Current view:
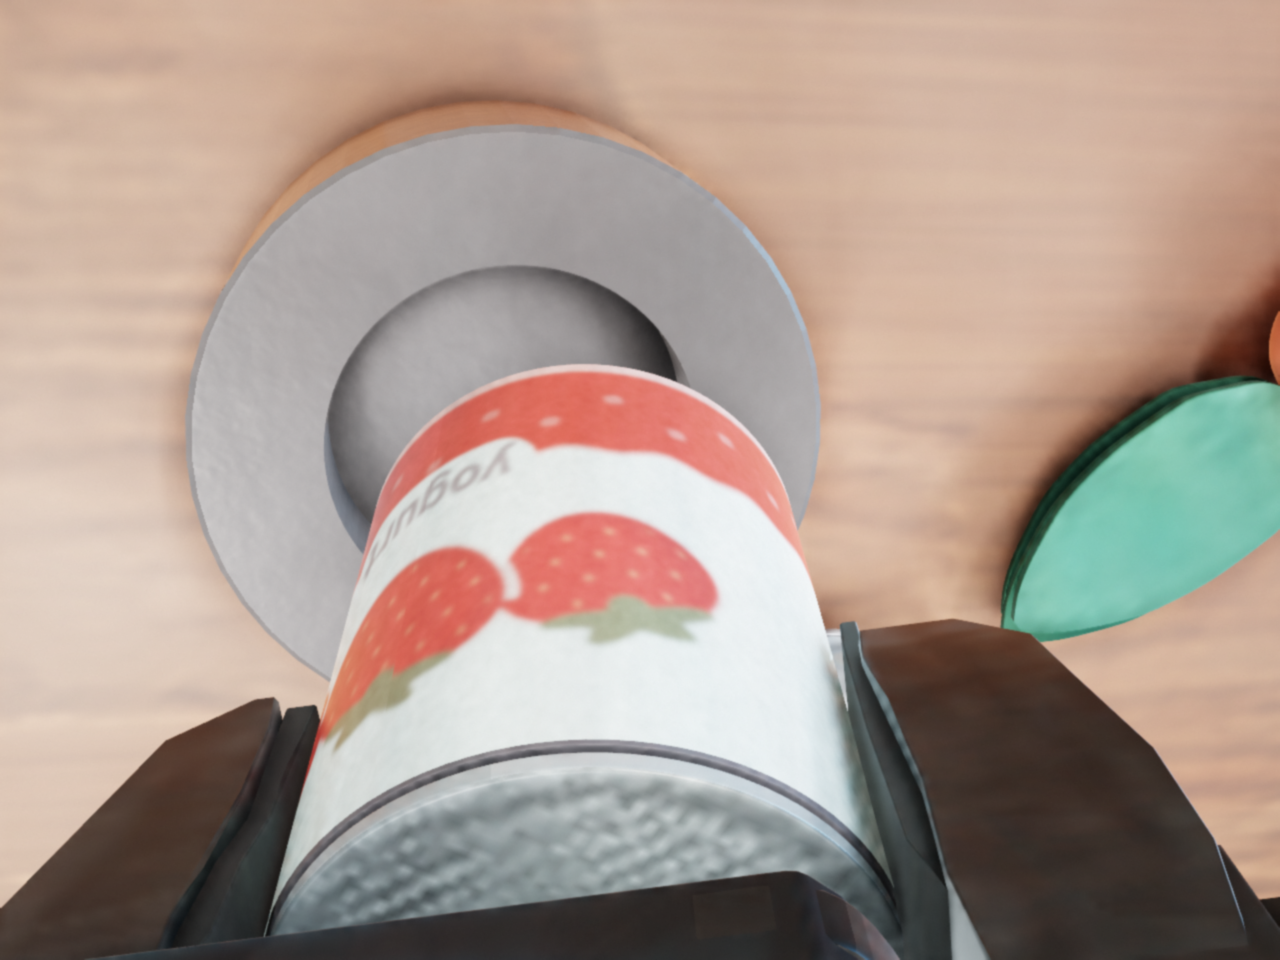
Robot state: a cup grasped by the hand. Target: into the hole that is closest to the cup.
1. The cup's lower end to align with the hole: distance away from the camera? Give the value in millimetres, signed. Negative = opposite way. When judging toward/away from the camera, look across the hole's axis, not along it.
-2
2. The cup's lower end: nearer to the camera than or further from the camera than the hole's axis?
further
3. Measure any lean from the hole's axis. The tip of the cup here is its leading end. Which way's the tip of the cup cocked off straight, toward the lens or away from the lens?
Toward
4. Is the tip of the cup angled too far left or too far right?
Too far right
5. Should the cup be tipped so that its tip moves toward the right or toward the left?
Its tip should move toward the left.
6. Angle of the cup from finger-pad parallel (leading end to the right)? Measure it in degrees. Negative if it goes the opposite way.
0
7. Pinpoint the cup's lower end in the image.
(584, 552)
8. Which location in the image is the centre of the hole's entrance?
(515, 450)
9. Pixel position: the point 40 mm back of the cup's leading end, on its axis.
(587, 811)
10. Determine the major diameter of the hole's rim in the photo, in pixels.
375 px
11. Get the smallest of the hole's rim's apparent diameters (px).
351 px
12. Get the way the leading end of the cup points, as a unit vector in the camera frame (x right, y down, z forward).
[-0.04, -0.48, 0.88]
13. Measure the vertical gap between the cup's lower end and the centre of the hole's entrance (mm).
33 mm
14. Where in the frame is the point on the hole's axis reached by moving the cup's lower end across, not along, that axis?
(540, 551)
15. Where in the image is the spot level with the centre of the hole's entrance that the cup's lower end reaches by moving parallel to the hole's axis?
(551, 451)
